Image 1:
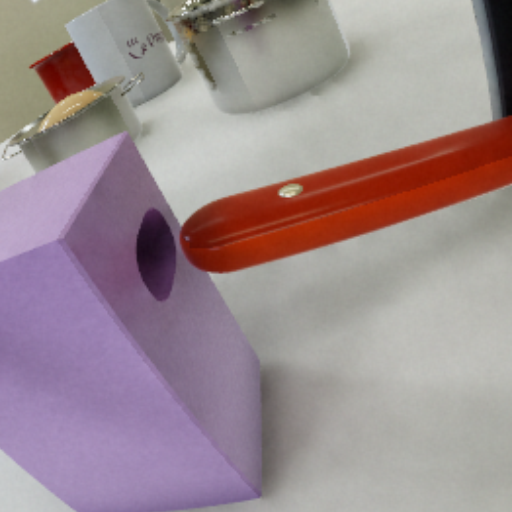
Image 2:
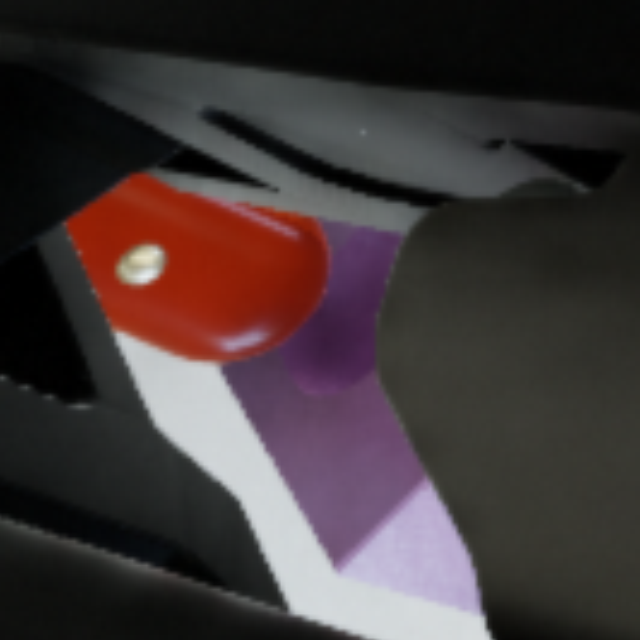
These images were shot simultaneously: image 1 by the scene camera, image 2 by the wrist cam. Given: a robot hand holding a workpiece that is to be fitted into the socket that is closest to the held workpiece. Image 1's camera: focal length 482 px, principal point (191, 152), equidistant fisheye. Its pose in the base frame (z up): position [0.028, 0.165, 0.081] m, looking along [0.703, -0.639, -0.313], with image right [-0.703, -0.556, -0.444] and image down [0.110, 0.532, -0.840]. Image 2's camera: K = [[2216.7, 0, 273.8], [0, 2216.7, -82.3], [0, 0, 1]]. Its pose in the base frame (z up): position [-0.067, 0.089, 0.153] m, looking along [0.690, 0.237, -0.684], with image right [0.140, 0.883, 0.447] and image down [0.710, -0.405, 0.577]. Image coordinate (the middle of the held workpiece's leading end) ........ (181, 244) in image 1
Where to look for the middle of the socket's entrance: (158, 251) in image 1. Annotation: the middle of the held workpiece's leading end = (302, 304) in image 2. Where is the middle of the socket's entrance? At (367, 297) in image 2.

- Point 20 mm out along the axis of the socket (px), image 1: (274, 207)
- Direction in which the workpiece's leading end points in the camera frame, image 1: [-0.96, 0.25, 0.12]
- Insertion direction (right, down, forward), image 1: [-0.89, 0.38, 0.24]
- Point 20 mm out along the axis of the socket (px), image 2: (222, 233)
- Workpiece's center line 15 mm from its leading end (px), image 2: (173, 245)
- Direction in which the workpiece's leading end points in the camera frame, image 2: [0.71, 0.42, 0.56]
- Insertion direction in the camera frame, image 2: [0.60, 0.37, 0.71]
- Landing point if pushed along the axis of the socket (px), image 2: (318, 311)
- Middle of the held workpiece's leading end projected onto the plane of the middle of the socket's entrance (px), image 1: (169, 249)
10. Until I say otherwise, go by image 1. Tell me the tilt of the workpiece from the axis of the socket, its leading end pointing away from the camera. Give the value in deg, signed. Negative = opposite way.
-8.3
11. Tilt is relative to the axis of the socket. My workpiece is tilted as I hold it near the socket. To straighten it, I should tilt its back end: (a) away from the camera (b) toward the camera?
b
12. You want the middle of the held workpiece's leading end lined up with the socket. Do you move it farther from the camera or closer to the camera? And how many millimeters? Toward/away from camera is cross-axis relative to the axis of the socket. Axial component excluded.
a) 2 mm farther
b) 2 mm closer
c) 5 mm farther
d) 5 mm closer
d
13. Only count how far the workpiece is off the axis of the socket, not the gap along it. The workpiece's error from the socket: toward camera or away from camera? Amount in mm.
Away from camera, 5 mm.
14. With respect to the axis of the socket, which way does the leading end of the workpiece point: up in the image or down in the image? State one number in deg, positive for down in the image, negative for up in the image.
-7.0
